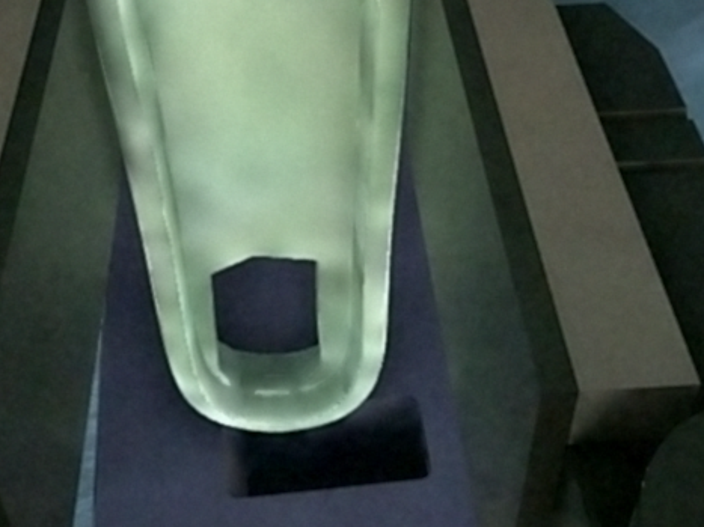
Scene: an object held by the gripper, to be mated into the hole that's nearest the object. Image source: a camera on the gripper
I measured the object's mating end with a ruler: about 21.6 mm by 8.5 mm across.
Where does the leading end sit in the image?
(280,399)
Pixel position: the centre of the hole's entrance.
(324,446)
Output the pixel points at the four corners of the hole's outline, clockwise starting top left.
(222,416), (419,394), (432,478), (224,500)
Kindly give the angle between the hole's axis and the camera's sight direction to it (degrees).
21
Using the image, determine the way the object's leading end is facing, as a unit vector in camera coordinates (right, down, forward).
[0.05, 0.72, 0.70]
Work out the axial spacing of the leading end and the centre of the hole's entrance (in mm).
2
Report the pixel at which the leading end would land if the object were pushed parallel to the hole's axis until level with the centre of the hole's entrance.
(282,406)
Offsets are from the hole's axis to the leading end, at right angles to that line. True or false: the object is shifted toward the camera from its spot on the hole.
False
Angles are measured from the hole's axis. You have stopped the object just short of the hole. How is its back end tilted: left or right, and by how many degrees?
Right, 6°
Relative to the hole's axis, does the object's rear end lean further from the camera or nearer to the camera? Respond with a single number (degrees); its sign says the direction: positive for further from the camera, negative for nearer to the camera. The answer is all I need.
+3
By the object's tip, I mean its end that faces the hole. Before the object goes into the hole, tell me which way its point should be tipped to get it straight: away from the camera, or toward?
Away
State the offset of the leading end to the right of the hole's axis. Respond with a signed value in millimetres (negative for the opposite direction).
-3
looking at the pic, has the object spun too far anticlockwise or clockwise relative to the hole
clockwise
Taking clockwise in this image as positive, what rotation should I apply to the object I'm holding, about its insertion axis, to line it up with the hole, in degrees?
-2°
